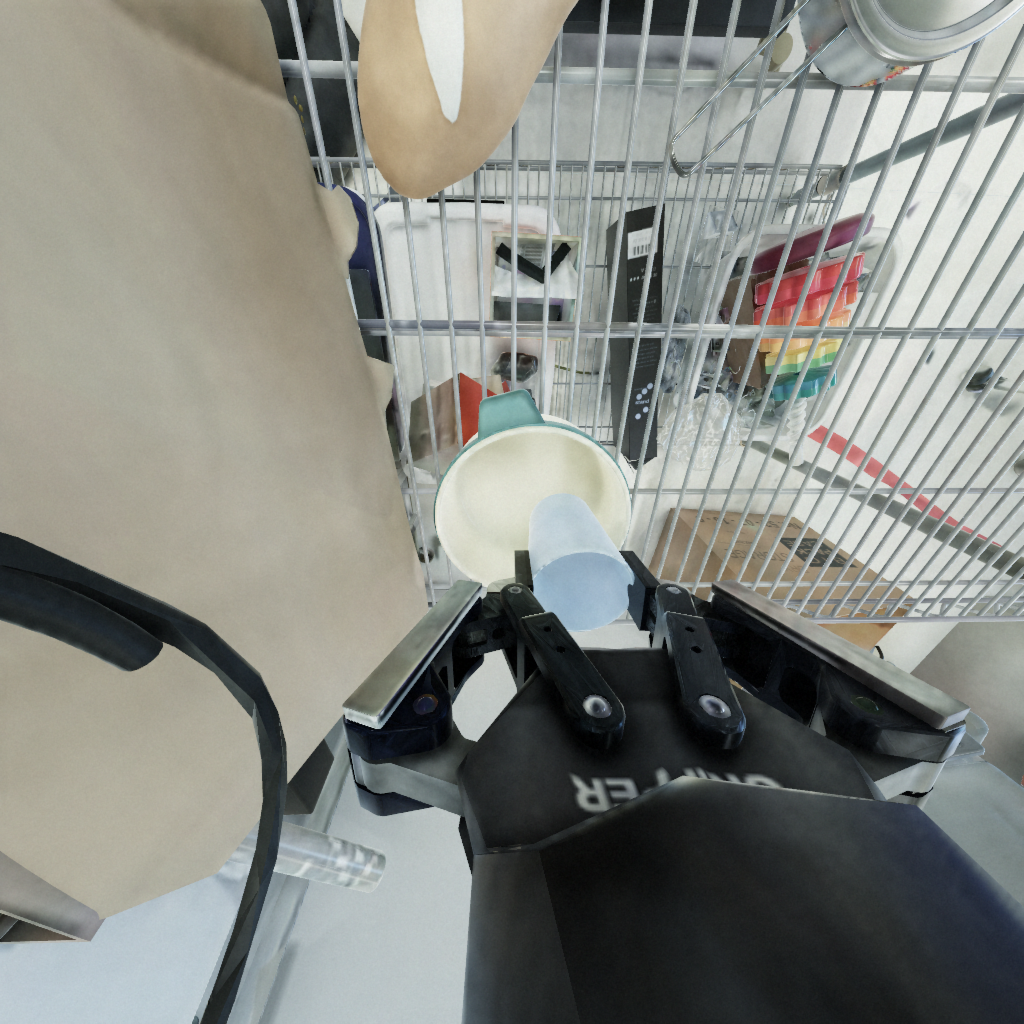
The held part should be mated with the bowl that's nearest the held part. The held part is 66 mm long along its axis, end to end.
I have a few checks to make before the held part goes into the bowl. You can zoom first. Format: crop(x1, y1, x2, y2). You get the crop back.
crop(310, 250, 790, 730)
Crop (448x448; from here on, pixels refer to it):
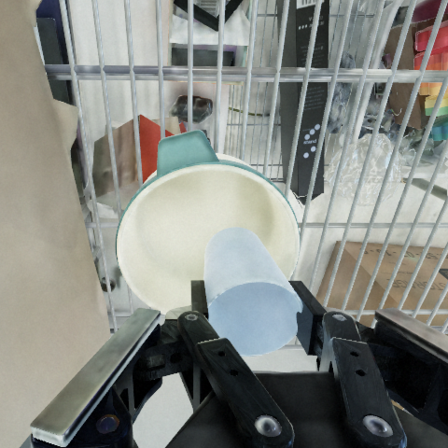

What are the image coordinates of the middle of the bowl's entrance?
[208, 257]

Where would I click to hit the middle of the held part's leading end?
[233, 251]

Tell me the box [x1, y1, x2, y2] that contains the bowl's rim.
[120, 170, 295, 321]

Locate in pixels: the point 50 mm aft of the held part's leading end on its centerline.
[246, 299]

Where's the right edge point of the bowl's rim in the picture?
[296, 238]

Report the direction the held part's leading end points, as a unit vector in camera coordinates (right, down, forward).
[-0.01, -0.49, 0.87]

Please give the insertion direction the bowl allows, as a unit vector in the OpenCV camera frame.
[-0.02, -0.49, 0.87]

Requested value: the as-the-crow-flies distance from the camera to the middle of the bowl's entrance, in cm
21.0 cm

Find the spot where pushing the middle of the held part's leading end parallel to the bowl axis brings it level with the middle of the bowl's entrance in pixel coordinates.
[232, 250]

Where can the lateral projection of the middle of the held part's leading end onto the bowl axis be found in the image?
[208, 258]

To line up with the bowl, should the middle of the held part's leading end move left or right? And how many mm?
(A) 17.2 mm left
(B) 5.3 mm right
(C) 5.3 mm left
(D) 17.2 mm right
A

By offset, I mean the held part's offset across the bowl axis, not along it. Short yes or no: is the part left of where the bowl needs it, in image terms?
No

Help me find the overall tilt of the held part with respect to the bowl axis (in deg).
0°
